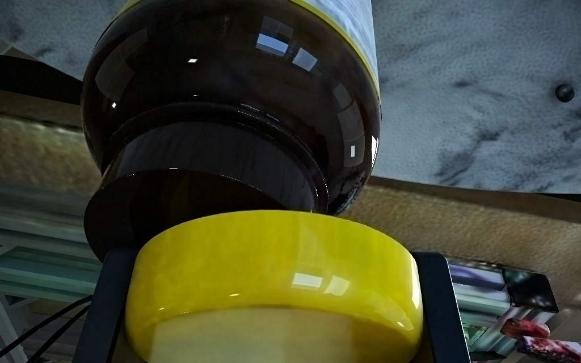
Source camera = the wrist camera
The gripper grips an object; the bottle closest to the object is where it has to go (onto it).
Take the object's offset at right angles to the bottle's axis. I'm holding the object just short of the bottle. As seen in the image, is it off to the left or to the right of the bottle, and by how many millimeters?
To the right, 17.0 mm
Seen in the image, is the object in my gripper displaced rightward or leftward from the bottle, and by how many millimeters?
Rightward, 17.0 mm
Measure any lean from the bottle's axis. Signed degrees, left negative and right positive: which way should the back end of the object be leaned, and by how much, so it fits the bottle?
-6°
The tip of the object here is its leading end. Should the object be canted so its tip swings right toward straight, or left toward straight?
Right
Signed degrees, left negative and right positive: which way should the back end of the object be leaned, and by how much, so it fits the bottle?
-6°
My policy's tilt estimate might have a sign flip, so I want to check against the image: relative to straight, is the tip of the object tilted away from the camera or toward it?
The tip is tilted toward the camera.
